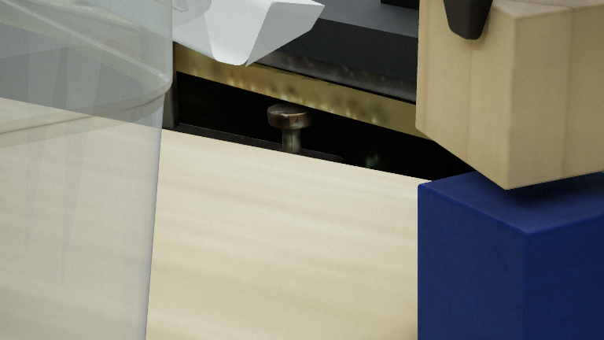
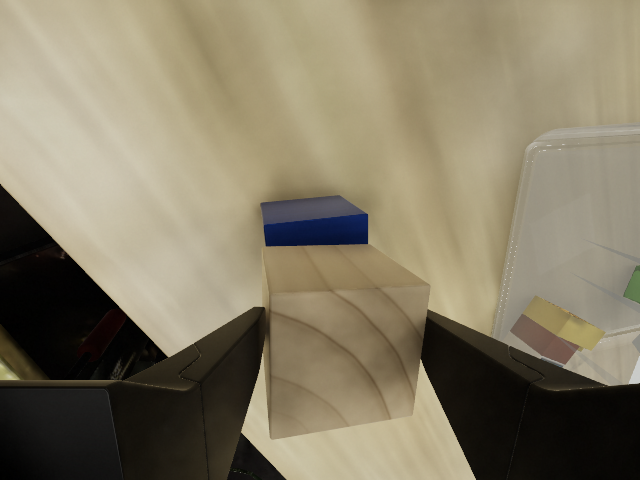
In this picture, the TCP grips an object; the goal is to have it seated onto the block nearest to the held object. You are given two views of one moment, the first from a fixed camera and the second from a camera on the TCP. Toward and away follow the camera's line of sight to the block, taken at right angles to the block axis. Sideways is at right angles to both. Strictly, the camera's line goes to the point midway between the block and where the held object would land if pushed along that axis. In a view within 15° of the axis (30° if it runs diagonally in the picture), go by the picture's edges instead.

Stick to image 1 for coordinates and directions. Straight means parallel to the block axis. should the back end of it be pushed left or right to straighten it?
left

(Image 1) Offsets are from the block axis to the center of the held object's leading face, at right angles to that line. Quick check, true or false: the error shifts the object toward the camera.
False

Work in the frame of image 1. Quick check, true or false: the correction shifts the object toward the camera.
True

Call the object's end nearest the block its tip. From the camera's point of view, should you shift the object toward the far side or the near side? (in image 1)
The near side

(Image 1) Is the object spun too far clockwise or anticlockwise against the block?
clockwise

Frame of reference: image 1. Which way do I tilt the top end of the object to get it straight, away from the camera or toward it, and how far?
Away from the camera, 4.1 degrees

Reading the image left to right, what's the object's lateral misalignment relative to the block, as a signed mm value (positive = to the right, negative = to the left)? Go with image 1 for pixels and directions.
-2.2 mm

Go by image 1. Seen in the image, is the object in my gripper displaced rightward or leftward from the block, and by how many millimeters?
Leftward, 2.2 mm
